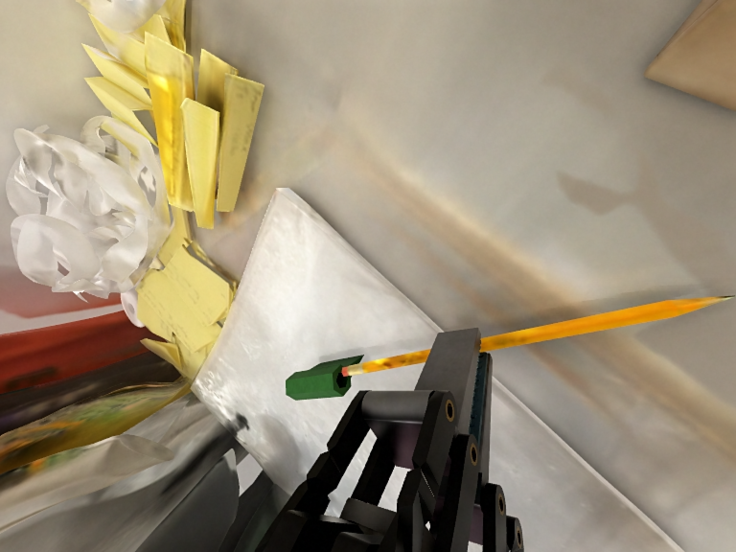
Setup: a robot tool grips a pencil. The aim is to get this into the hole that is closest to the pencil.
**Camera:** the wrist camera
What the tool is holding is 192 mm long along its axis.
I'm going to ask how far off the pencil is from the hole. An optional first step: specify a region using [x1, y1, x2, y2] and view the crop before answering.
[290, 330, 390, 430]
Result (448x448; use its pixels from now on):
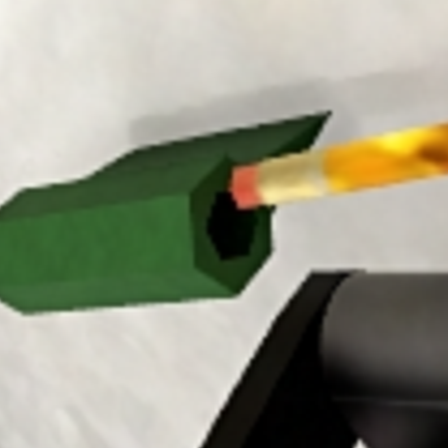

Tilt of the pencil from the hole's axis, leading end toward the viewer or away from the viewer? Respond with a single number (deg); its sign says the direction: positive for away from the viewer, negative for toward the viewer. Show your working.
If it were straight, the pencil would be seen about 47° from end-on
It's seen about 53° from end-on
Its back end leans 53 - 47 = 6° away from the viewer, so its leading end points toward the viewer
Final answer: -6

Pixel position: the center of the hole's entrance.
(232, 224)

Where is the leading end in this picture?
(238, 188)

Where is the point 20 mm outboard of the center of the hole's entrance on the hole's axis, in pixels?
(329, 211)

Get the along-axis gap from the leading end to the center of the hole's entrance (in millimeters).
2.1

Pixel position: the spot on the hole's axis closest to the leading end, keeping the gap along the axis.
(242, 222)

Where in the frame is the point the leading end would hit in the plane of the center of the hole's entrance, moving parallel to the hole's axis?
(228, 190)
